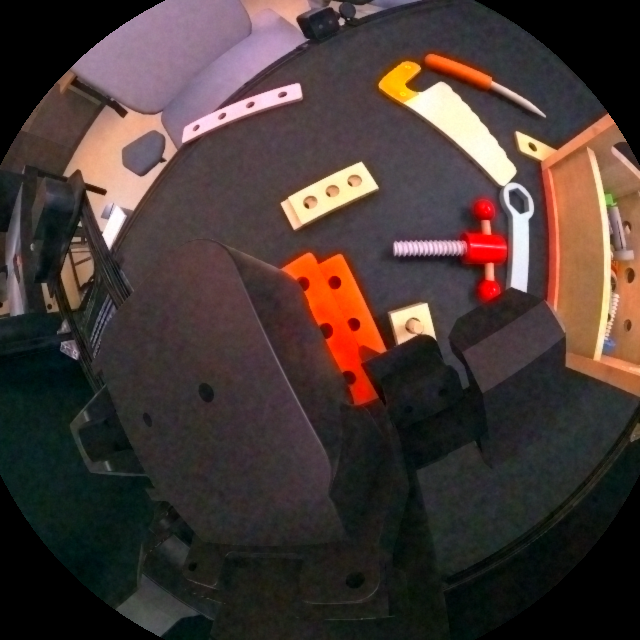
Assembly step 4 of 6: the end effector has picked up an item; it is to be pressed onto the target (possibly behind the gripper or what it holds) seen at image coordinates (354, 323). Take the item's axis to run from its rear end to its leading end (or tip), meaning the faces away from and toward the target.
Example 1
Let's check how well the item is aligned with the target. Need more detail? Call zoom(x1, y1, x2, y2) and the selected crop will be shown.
zoom(240, 150, 510, 420)
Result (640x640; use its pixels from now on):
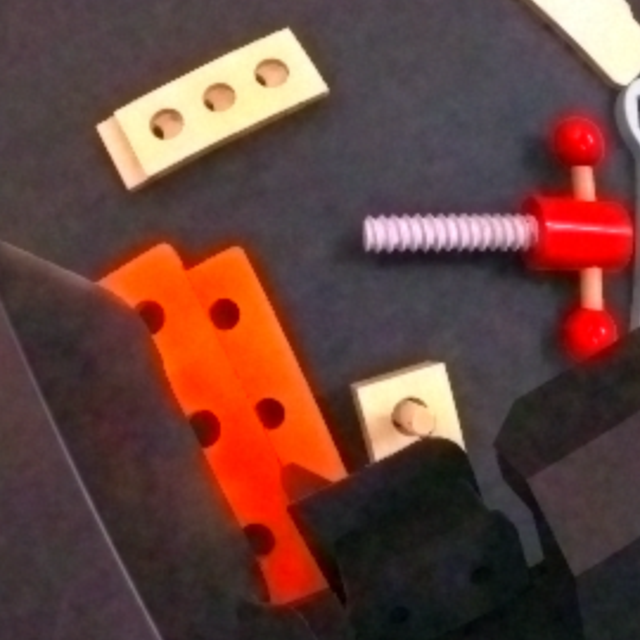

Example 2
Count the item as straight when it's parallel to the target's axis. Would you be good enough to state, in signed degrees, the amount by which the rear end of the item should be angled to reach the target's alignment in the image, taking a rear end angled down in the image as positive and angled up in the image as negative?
+6°

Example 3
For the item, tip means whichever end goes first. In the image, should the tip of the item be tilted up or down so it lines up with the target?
up

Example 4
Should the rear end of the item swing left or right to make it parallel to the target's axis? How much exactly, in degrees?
Right, 4°

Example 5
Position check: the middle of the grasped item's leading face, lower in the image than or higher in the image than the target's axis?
Lower

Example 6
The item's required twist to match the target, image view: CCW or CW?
CW

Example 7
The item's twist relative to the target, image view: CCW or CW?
CCW

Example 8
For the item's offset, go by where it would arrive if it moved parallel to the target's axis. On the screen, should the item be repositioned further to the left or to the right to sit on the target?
It should be repositioned further to the right.
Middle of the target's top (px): [270, 412]
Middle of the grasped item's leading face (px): [208, 430]
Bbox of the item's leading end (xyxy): [89, 245, 335, 616]
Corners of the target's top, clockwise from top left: [158, 282], [242, 241], [376, 540], [293, 574]
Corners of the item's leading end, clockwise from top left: [89, 293], [173, 245], [335, 576], [241, 616]
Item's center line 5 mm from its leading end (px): [204, 431]
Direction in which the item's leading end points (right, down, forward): [0.25, 0.01, 0.97]
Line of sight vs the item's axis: 13°
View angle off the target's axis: 6°

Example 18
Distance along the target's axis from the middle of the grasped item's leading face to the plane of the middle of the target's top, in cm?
Hard to tell when looking along the axis: about 2.30 to 4.30 cm. A look from the side would settle it.
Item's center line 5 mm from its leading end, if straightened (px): [205, 433]
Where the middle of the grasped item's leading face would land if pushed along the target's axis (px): [218, 420]
